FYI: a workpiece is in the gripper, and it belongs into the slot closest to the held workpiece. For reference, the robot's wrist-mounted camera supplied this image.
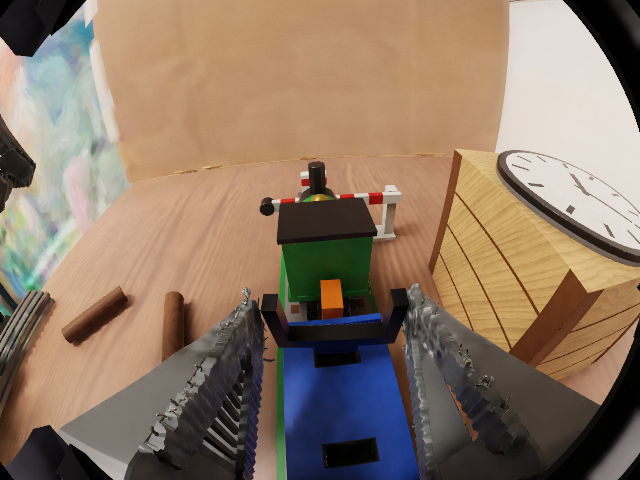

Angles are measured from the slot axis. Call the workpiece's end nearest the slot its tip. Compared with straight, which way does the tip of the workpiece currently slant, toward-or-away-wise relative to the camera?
Away from the camera
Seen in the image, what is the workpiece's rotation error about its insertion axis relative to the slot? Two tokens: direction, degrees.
clockwise 5
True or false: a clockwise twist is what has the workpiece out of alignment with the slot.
True
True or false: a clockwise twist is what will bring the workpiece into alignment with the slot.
False
